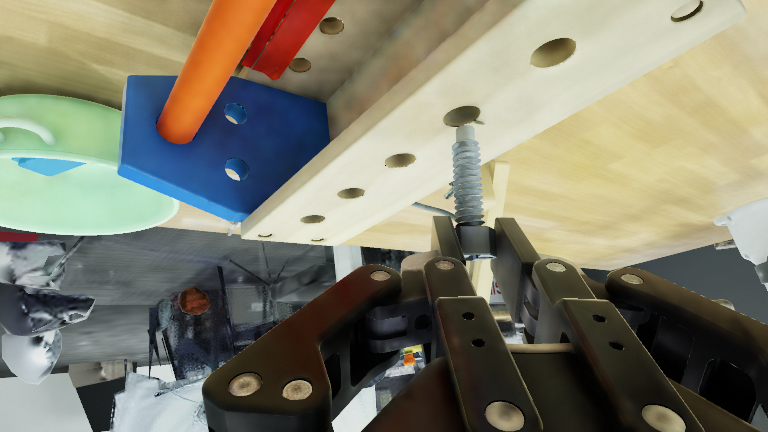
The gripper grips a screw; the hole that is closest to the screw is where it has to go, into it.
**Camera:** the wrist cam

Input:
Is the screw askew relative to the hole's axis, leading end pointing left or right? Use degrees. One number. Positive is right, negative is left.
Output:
+8.3

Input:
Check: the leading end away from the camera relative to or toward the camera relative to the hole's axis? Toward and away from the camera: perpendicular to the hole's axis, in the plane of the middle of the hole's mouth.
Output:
Away

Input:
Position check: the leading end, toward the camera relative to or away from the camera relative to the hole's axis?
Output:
Away

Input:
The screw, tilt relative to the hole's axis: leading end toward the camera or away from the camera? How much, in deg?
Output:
Toward, 4.8°

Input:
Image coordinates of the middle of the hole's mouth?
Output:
[462, 116]

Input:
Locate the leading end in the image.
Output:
[464, 128]

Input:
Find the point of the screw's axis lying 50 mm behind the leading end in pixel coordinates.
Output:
[471, 254]

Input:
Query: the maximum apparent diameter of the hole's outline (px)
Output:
38 px

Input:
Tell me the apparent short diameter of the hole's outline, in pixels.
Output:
19 px

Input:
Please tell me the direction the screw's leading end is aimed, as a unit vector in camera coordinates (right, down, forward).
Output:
[-0.01, -0.97, 0.22]

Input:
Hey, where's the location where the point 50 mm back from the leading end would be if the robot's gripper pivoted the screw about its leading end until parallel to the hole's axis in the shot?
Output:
[491, 250]

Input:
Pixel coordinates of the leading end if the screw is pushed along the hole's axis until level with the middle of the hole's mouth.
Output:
[463, 120]
